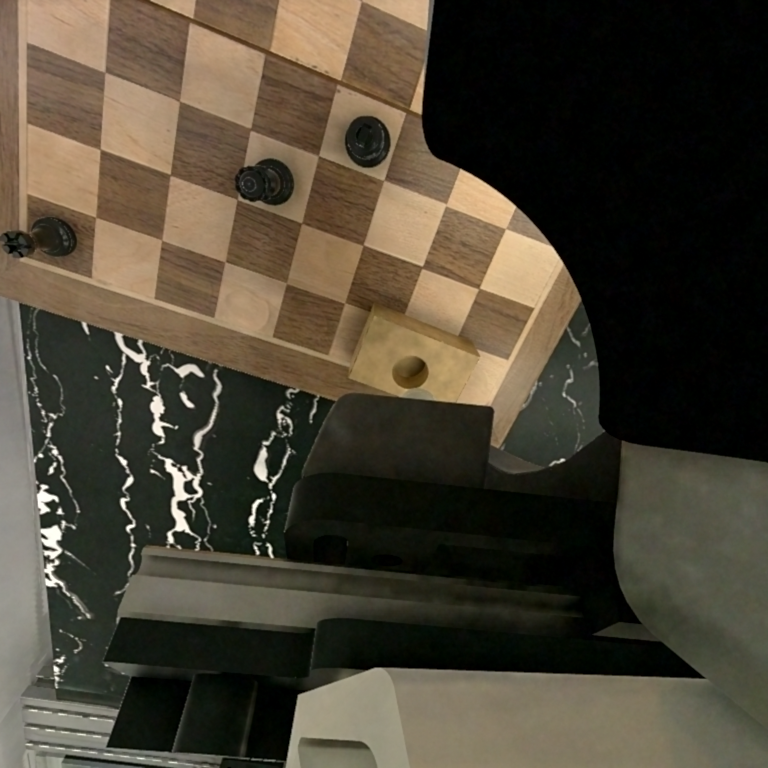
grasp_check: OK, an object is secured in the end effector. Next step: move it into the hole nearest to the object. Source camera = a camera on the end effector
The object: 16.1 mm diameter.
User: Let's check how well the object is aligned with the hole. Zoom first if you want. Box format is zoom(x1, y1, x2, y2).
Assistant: zoom(340, 310, 480, 450)
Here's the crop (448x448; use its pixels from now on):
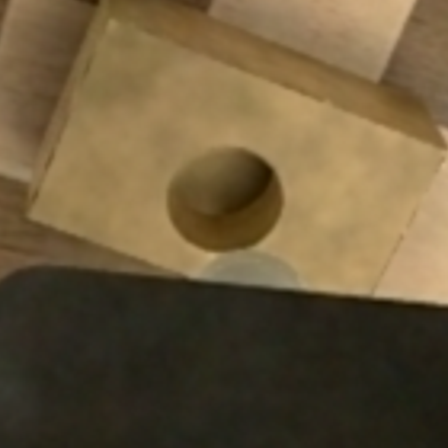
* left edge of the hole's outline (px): [166, 209]
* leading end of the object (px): [246, 308]
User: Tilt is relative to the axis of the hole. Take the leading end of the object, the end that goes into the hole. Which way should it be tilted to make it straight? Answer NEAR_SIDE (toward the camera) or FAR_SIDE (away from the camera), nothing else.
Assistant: NEAR_SIDE
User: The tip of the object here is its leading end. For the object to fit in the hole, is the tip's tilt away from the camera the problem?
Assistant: Yes
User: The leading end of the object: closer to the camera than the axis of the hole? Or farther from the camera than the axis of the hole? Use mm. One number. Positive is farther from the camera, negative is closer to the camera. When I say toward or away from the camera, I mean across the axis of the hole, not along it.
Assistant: -2
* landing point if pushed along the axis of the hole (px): [227, 189]
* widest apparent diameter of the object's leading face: 128 px
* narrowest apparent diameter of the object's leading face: 117 px
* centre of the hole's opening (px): [225, 200]
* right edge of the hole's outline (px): [283, 191]
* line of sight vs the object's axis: 22°
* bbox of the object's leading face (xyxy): [183, 248, 310, 366]
